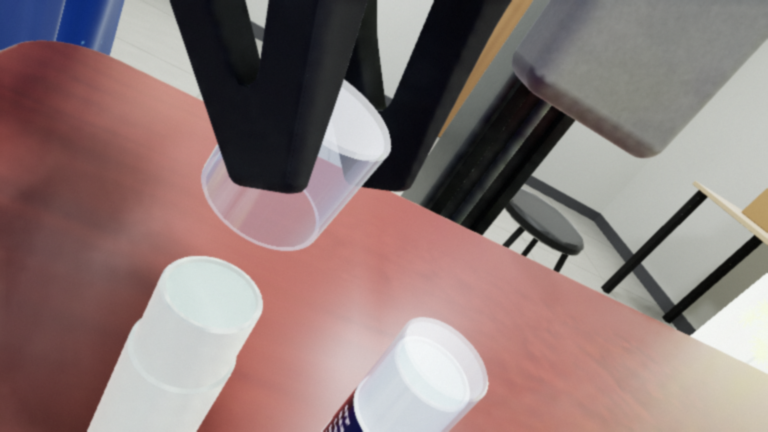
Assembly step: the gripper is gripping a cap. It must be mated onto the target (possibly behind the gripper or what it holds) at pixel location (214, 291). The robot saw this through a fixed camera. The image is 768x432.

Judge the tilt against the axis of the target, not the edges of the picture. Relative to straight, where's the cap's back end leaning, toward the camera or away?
It's leaning toward the camera.

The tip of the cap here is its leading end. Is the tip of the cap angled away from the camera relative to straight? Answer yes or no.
yes

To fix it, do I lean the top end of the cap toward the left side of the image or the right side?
Left side

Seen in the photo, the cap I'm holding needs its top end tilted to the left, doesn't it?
Yes
